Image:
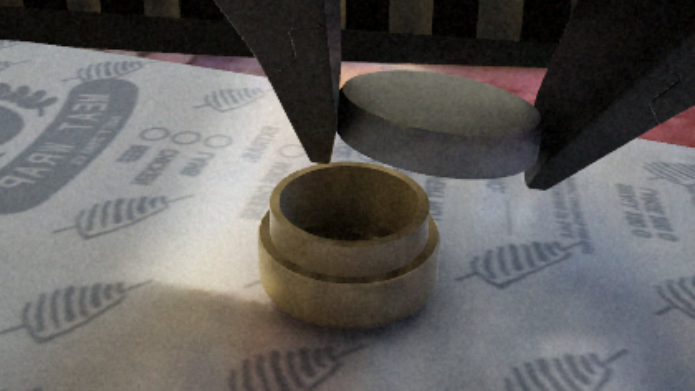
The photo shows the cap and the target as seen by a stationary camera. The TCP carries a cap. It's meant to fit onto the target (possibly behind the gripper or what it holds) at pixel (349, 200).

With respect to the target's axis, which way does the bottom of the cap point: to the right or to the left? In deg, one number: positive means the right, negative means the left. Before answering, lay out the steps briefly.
Bottom at (434, 139)
10 mm back along its center line: (442, 90)
If it were straight, that would be at (437, 92)
The difference has a component of 5.1 px to the right
At about 5.27 px/mm, that's 5.1 / 5.27 = 1.0 mm
Its top leans asin(1.0 / 10) = 6° that way, so its bottom points to the left
Answer: -6
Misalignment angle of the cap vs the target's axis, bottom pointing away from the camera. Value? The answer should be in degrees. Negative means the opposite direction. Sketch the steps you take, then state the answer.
If it were straight, the cap would be seen about 62° from end-on
It's seen about 71° from end-on
Its top leans 71 - 62 = 9° further from the camera, so its bottom points nearer to the camera
Answer: -9
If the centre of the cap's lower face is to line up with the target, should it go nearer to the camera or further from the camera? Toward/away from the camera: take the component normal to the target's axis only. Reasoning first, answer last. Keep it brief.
Bottom at (434, 139), target at (349, 200)
Gap along the axis ≈ 18.9 mm
Pushed straight on, it lands at (429, 222)
Its miss has a component of 17.4 px nearer to the camera
Scale that way ≈ 2.62 px/mm
Offset = 17.4 / 2.62 = 6.6 mm
Answer: further
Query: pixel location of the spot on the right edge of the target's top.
(430, 205)
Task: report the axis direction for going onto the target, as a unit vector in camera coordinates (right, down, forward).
[0.00, 0.93, 0.38]
